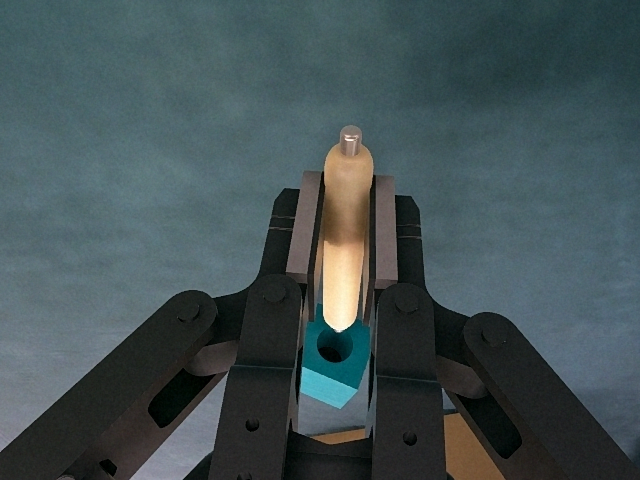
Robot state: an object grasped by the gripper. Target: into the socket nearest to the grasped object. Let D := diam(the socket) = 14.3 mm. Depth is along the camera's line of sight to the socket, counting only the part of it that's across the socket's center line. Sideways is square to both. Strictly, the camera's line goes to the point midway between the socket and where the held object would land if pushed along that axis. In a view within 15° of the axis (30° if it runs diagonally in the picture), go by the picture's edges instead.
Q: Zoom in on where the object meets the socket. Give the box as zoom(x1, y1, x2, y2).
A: zoom(250, 220, 410, 380)
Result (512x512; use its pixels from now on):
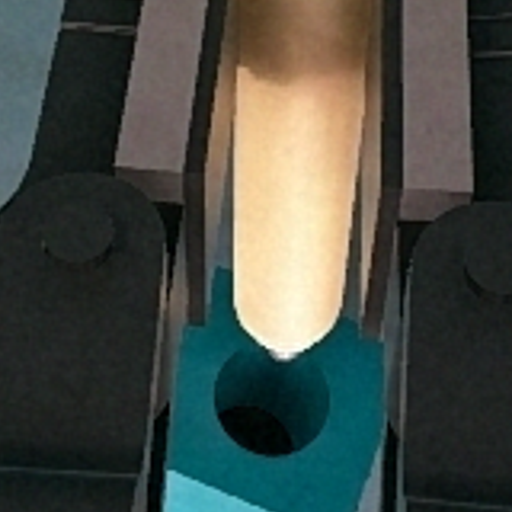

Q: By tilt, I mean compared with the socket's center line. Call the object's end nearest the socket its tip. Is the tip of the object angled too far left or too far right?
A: Too far right

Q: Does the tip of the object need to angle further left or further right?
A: Further left

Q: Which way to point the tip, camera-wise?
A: Away from the camera.

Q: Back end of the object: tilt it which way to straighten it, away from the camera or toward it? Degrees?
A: Toward the camera, 10°

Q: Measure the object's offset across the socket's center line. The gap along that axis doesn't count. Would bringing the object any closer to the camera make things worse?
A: No

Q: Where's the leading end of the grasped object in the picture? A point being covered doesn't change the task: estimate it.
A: (284, 349)

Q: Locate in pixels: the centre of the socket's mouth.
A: (271, 397)

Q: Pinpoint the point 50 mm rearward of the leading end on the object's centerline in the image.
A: (299, 103)

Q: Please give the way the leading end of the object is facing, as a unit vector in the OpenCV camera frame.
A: [0.00, 0.63, 0.78]

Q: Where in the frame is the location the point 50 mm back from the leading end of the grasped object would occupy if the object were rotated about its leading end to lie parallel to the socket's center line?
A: (346, 209)

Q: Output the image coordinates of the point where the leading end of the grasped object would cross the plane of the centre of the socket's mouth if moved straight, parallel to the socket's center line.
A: (282, 353)
